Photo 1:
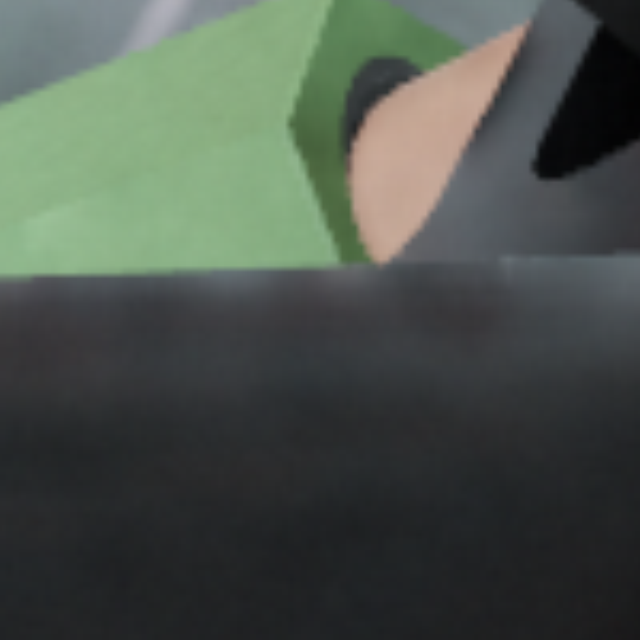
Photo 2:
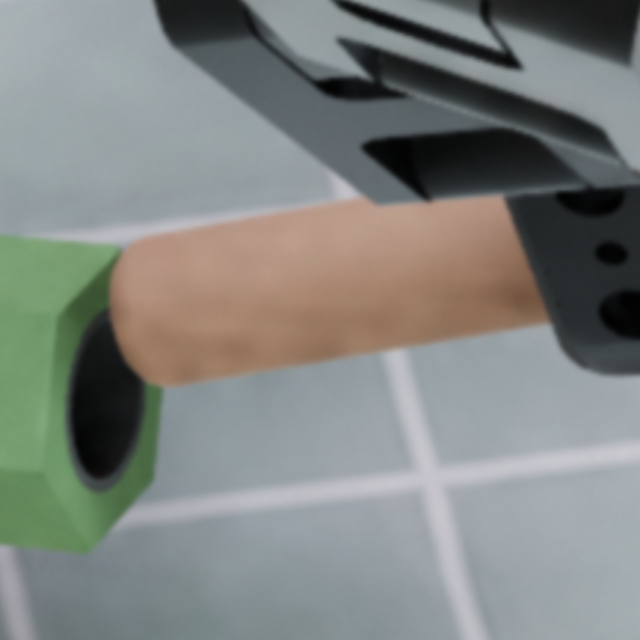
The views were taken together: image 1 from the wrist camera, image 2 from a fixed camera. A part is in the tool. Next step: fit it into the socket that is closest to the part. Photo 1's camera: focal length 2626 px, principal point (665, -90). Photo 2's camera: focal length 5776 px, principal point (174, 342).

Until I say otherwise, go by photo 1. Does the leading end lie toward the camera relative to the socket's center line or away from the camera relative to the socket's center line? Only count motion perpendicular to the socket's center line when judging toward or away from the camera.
toward
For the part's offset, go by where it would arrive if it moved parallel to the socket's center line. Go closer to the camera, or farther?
Farther.
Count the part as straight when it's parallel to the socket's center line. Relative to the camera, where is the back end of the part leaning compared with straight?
Toward the camera
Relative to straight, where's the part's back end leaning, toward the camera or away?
It's leaning toward the camera.
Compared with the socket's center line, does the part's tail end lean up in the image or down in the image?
up
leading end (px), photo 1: (418, 214)
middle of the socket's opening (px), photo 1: (423, 188)
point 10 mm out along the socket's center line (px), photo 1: (551, 142)
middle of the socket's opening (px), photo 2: (106, 399)
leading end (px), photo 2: (132, 316)
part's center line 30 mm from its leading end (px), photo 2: (408, 268)
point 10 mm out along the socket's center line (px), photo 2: (196, 408)
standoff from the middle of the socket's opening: 4.6 mm
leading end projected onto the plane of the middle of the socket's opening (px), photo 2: (90, 312)
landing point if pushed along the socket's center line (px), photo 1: (357, 236)
